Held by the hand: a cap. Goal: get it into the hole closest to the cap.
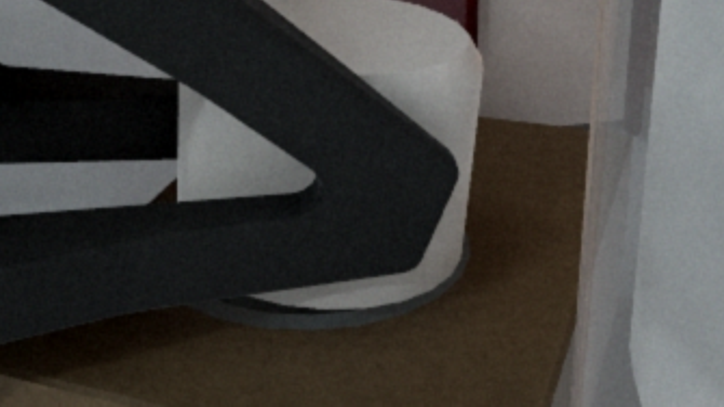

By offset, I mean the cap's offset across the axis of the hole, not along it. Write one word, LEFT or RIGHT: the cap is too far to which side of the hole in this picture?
RIGHT

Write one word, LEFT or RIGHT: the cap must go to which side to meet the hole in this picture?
LEFT

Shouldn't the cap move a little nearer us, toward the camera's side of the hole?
No

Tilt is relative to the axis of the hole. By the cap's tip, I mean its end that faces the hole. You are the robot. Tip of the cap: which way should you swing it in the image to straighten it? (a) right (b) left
a
